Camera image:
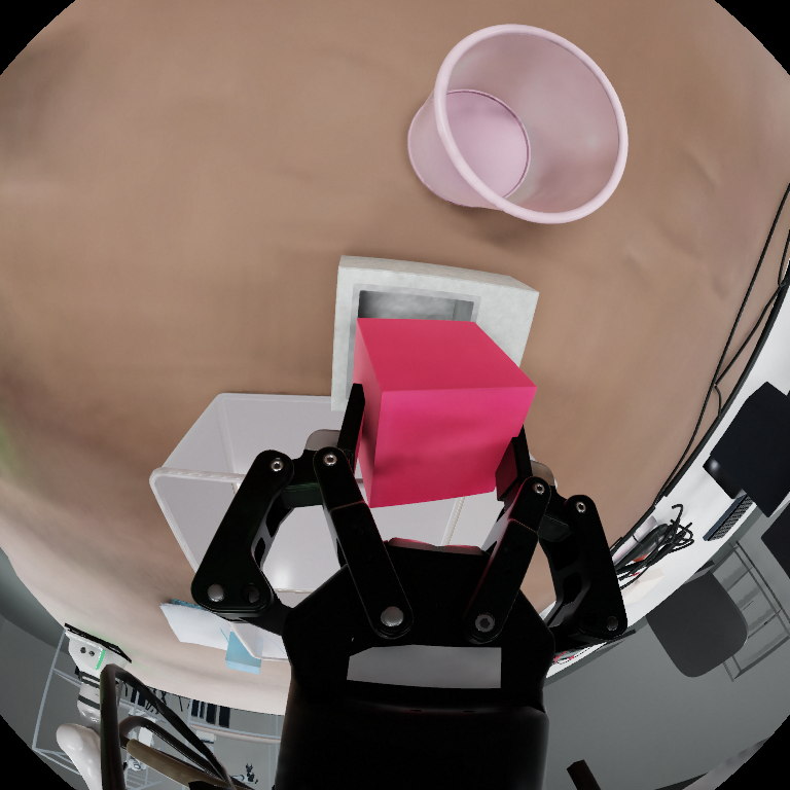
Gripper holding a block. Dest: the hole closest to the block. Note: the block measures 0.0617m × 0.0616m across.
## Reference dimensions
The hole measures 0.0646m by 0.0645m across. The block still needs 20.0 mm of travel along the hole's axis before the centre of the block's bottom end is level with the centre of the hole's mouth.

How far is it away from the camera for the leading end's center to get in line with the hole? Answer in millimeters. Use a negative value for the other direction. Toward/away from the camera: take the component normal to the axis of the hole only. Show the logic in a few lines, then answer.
Leading end at (410, 372), hole at (411, 349)
Gap along the axis ≈ 20.0 mm
Pushed straight in, it lands at (405, 356)
Its miss has a component of 5.2 px away from the camera
Scale that way ≈ 1.56 px/mm
Offset = 5.2 / 1.56 = 3.3 mm
Answer: -3.3
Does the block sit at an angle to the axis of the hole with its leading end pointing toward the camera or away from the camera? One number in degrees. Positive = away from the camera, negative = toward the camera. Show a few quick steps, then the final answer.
If it were straight, the block would be seen about 28° from end-on
It's seen about 35° from end-on
Its back end leans 35 - 28 = 7° away from the camera, so its leading end points toward the camera
Answer: -7
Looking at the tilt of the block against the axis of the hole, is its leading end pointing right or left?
left
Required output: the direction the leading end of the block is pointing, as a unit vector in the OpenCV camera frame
[-0.22, -0.57, 0.79]
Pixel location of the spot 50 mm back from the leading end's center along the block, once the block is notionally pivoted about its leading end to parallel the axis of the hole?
(428, 427)
